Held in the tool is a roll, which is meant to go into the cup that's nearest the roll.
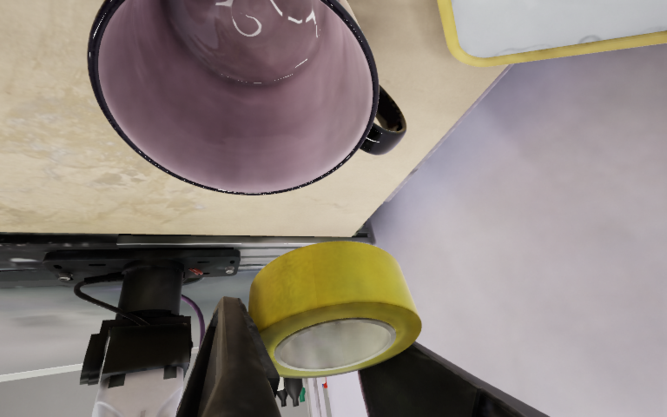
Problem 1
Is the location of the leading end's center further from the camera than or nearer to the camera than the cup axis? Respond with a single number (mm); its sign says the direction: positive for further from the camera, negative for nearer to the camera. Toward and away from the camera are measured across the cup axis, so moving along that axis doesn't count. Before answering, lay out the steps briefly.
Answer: Leading end at (327, 289), cup at (254, 119)
Gap along the axis ≈ 58.2 mm
Pushed straight in, it lands at (303, 153)
Its miss has a component of 38.6 px further from the camera
Scale that way ≈ 1.95 px/mm
Offset = 38.6 / 1.95 = 19.8 mm
=> 19.8
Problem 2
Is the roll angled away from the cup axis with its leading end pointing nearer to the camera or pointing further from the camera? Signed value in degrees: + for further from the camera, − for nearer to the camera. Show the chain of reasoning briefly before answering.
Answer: Leading end at (327, 289)
10 mm back along its center line: (332, 320)
If it were straight, that would be at (333, 323)
The difference has a component of 1.7 px nearer to the camera
At about 0.67 px/mm, that's 1.7 / 0.67 = 2.5 mm
Its rear end leans asin(2.5 / 10) = 14° that way, so its leading end points further from the camera
=> 14
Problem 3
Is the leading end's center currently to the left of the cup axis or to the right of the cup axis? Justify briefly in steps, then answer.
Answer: Leading end at (327, 289), cup at (254, 119)
Gap along the axis ≈ 58.2 mm
Pushed straight in, it lands at (303, 153)
Its miss has a component of 43.5 px to the right
Scale that way ≈ 2.61 px/mm
Offset = 43.5 / 2.61 = 16.7 mm
=> Right
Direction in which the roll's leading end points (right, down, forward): [-0.15, -0.67, 0.72]
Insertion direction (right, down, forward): [-0.19, -0.84, 0.51]
